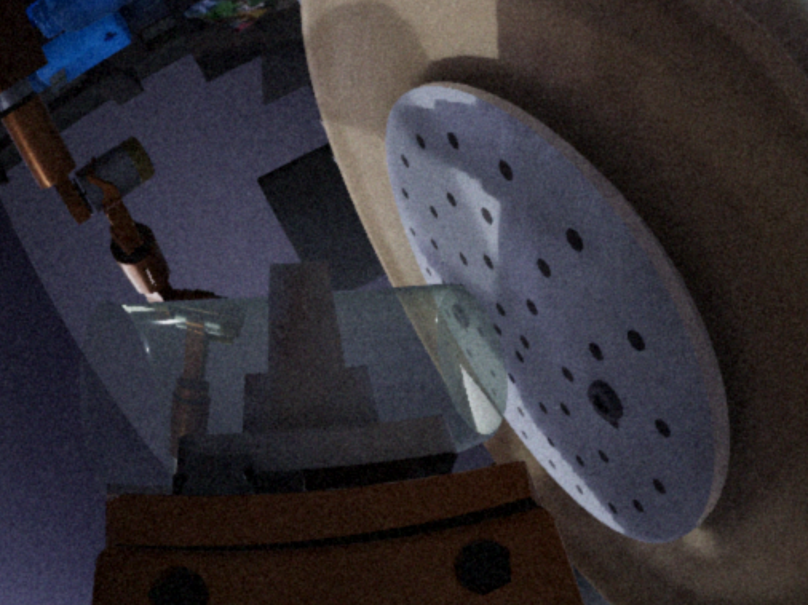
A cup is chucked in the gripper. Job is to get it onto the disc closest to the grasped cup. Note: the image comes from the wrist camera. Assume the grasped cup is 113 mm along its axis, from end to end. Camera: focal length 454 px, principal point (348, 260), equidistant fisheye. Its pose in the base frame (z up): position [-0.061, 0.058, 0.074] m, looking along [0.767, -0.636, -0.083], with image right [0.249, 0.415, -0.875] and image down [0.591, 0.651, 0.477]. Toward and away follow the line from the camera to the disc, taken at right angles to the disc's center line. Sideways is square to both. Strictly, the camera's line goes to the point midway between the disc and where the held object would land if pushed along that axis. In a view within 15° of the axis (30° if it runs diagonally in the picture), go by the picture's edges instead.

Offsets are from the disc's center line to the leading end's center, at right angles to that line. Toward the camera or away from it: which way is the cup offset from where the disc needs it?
Away
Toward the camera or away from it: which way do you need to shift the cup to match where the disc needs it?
Toward
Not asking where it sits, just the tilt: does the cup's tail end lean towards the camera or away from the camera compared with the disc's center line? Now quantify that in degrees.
Towards, 14.0°
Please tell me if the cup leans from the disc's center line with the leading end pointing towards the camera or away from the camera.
Away
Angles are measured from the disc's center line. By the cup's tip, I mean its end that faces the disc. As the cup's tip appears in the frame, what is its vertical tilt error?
Tip tilted down
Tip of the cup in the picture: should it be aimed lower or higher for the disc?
higher
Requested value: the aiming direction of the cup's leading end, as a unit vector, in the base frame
[0.31, 0.17, -0.93]
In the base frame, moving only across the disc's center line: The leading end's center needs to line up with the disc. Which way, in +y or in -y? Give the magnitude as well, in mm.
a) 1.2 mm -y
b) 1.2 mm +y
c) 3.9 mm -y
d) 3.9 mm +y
d
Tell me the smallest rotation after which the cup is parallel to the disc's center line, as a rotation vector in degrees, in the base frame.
[-10, 18, 0]
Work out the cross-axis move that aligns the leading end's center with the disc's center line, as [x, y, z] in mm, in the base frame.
[-8.5, 3.9, 0.0]
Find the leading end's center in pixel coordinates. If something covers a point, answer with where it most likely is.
(468, 361)
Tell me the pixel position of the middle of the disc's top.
(511, 336)
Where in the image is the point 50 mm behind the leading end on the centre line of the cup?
(325, 393)
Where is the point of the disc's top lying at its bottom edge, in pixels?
(623, 537)
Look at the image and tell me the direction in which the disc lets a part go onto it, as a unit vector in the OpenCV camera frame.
[0.88, -0.48, 0.08]
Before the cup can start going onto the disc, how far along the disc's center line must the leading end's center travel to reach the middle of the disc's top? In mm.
14.9 mm
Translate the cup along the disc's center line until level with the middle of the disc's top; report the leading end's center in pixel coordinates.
(503, 339)
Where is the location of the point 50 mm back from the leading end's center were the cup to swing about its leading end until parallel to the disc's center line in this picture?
(340, 434)
